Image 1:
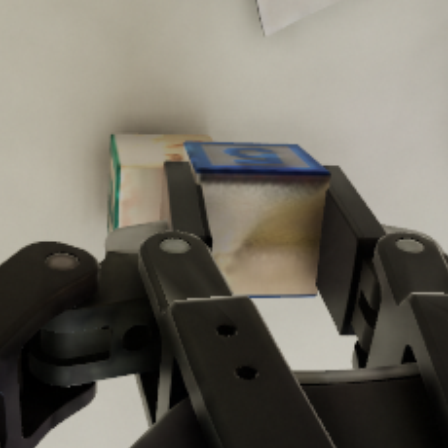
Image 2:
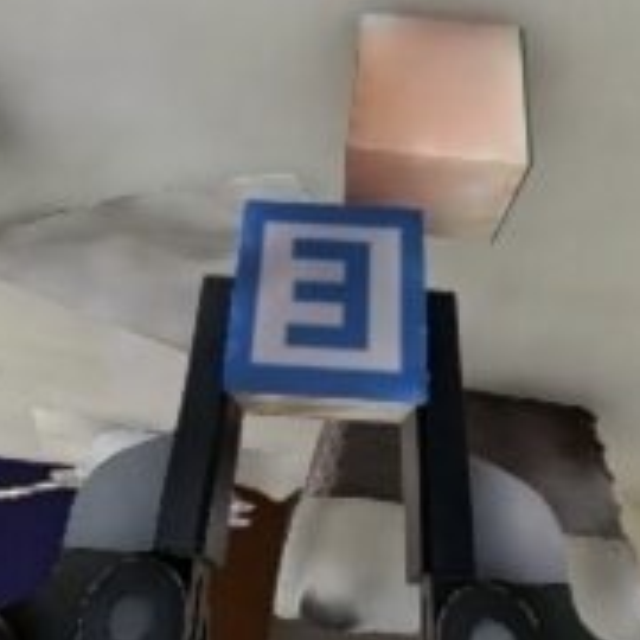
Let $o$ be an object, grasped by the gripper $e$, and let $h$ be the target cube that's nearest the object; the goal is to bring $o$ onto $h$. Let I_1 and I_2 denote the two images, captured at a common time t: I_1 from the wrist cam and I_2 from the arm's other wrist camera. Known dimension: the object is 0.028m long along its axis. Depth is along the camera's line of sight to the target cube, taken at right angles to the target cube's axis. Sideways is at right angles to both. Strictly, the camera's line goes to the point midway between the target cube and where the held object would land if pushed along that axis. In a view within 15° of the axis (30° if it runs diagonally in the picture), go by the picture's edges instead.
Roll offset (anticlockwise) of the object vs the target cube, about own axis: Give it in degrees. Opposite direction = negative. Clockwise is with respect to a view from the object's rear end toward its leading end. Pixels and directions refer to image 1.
0

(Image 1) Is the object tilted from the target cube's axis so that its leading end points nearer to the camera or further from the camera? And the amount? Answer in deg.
Further, 7°

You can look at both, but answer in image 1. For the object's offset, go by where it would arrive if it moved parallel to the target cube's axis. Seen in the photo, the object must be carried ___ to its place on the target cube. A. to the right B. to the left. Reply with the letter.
B

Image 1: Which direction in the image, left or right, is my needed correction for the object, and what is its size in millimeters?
Left, 17.2 mm

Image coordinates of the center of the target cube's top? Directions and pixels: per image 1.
(171, 221)

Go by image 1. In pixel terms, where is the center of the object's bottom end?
(237, 198)

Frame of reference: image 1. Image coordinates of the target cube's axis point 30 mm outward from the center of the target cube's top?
(190, 276)

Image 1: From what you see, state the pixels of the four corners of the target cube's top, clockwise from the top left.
(116, 166), (232, 167), (222, 271), (112, 272)

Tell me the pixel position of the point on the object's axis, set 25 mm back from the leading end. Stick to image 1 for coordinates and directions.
(256, 231)

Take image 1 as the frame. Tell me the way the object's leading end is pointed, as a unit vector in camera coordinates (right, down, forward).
[-0.04, -0.15, 0.99]

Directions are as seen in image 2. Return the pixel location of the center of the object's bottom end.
(332, 233)

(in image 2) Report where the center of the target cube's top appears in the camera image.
(427, 200)

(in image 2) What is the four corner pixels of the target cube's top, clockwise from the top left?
(345, 145), (535, 165), (495, 245), (340, 228)

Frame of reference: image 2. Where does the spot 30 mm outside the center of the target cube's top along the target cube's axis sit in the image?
(420, 386)

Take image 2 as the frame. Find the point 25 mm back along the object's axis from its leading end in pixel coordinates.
(325, 385)

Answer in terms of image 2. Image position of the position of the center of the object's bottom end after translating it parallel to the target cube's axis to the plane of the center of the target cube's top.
(335, 211)

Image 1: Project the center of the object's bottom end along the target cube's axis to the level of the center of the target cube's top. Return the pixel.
(234, 192)

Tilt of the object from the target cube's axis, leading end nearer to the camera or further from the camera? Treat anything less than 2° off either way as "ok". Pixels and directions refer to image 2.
Nearer

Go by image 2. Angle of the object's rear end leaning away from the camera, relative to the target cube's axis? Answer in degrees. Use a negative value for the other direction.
6

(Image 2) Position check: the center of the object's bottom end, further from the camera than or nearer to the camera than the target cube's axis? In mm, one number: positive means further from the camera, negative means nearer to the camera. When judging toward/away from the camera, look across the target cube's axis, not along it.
7.1

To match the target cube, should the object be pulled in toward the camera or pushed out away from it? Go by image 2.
Pulled in
